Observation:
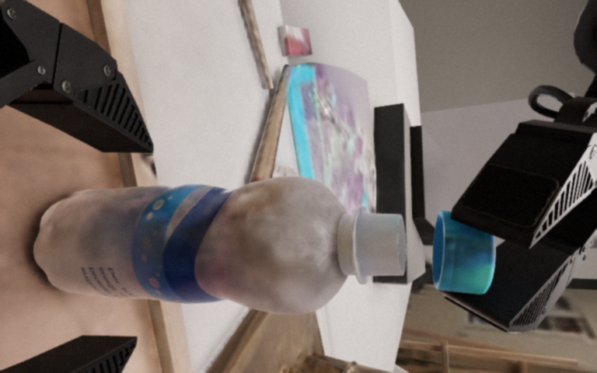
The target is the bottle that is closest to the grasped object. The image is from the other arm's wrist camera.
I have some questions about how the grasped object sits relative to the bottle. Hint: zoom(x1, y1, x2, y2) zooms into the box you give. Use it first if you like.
zoom(360, 170, 520, 330)
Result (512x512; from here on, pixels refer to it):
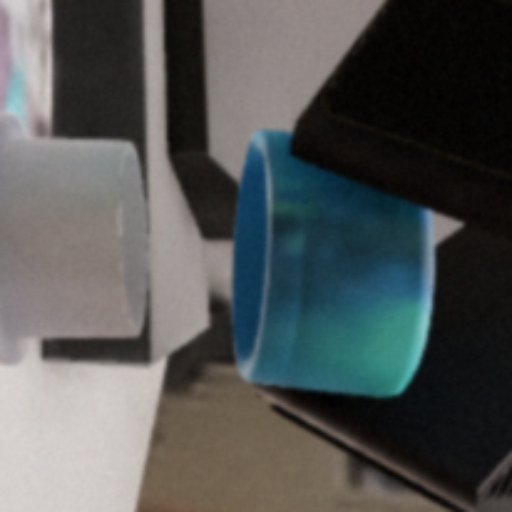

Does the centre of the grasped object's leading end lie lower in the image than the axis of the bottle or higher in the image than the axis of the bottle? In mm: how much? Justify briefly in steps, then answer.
Leading end at (249, 253), bottle at (133, 237)
Gap along the axis ≈ 13.8 mm
Pushed straight on, it lands at (135, 251)
Its miss has a component of 13.9 px down in the image
Scale that way ≈ 7.88 px/mm
Offset = 13.9 / 7.88 = 1.8 mm
=> lower, 1.8 mm

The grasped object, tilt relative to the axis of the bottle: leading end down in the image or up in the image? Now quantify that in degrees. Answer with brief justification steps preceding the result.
Leading end at (249, 253)
10 mm back along its center line: (336, 262)
If it were straight, that would be at (338, 254)
The difference has a component of 8.4 px down in the image
At about 8.41 px/mm, that's 8.4 / 8.41 = 1.0 mm
Its tail end leans asin(1.0 / 10) = 6° that way, so its leading end points up in the image
=> up, 6°

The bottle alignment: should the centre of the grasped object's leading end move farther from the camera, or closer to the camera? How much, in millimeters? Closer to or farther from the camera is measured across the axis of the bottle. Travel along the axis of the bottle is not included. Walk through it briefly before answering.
Leading end at (249, 253), bottle at (133, 237)
Gap along the axis ≈ 13.8 mm
Pushed straight on, it lands at (135, 251)
Its miss has a component of 0.9 px farther from the camera
Scale that way ≈ 1.16 px/mm
Offset = 0.9 / 1.16 = 0.8 mm
=> closer, 0.8 mm

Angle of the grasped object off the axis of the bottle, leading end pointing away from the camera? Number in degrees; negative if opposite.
-11

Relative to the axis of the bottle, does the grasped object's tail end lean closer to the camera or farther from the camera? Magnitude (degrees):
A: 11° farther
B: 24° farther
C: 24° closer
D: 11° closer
A
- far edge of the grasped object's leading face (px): (232, 250)
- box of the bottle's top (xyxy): [117, 139, 147, 337]
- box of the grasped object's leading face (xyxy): [231, 129, 271, 380]
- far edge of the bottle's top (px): (147, 238)
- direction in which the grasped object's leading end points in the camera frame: [-0.97, -0.07, 0.24]
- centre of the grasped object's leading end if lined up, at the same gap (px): (248, 238)
